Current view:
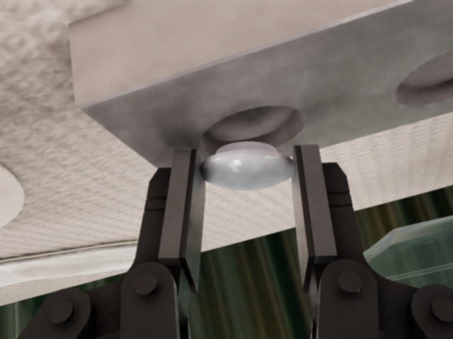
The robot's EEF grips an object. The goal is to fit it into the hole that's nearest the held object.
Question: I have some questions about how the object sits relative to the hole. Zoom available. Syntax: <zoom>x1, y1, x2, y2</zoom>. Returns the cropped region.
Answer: <zoom>140, 20, 380, 260</zoom>
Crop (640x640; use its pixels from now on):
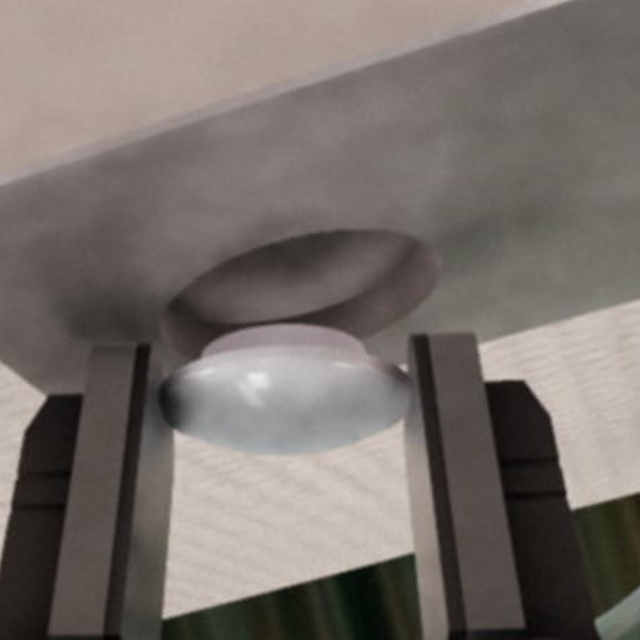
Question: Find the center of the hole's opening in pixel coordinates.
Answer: [301, 304]
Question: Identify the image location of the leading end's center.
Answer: [283, 358]
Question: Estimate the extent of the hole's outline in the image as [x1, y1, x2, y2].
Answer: [160, 229, 441, 365]
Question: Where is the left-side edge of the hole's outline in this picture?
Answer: [163, 338]
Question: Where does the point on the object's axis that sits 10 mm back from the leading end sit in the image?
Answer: [286, 439]
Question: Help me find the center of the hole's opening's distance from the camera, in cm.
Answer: 13.7 cm
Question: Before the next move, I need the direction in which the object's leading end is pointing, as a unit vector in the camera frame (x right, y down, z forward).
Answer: [-0.01, -0.93, 0.36]
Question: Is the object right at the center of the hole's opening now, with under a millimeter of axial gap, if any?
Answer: no
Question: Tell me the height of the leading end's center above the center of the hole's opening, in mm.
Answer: 7.9 mm
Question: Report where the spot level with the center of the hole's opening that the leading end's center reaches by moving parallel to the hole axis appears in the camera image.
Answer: [269, 298]
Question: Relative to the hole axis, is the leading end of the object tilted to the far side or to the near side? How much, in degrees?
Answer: far side, 1.6°
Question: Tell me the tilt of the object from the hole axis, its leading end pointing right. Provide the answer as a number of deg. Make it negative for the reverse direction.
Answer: 10.7
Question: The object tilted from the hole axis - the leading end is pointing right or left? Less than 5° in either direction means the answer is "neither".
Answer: right
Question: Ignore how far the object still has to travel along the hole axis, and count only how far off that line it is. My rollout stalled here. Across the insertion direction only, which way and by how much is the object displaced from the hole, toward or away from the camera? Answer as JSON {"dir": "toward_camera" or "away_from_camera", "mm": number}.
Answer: {"dir": "toward_camera", "mm": 3.9}
